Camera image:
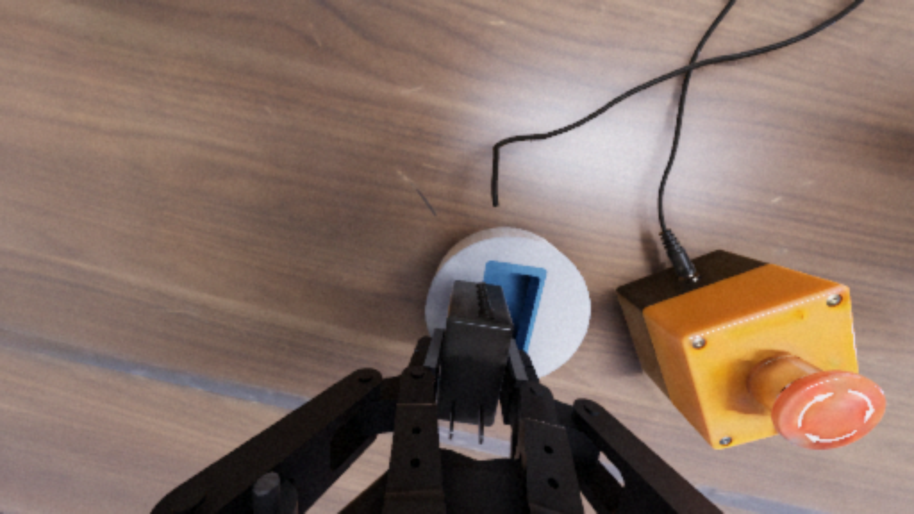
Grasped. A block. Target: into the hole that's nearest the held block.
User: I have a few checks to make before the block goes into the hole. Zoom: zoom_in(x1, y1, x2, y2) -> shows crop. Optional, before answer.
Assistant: zoom_in(360, 260, 580, 480)
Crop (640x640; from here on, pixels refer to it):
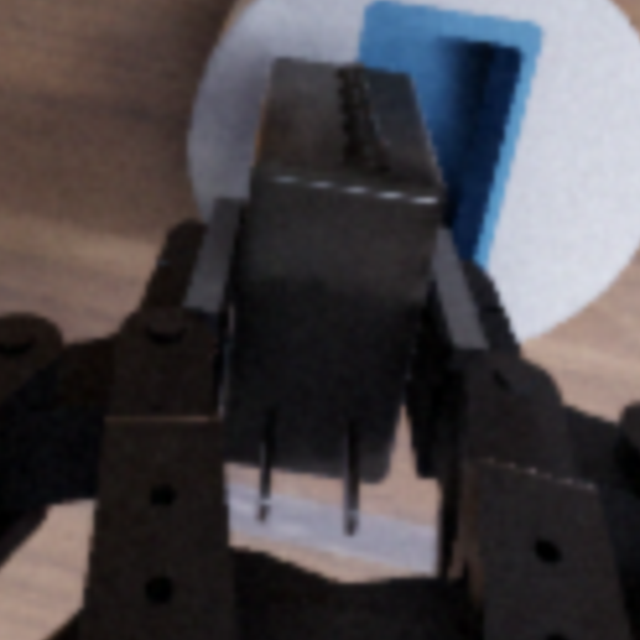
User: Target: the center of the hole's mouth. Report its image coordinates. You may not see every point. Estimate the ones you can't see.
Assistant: (424, 164)
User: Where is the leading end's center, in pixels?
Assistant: (323, 184)
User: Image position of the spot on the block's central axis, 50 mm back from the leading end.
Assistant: (324, 360)
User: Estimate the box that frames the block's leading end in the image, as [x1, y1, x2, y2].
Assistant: [242, 52, 414, 305]
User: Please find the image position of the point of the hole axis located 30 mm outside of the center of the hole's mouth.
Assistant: (443, 247)
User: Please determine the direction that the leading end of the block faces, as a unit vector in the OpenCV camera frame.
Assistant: [0.05, -0.29, 0.96]
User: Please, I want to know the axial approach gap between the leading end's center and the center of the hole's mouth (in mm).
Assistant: 5 mm
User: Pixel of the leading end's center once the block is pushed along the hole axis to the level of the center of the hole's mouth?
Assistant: (323, 174)
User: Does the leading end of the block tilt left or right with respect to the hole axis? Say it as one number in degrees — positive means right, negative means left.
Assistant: 0
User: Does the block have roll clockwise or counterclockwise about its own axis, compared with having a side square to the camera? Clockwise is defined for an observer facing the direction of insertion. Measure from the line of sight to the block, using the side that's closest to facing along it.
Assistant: Clockwise
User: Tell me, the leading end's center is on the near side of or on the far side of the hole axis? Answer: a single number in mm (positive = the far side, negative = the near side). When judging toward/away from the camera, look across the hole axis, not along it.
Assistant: 0
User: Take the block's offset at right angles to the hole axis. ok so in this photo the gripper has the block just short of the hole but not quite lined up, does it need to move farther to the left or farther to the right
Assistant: farther to the right
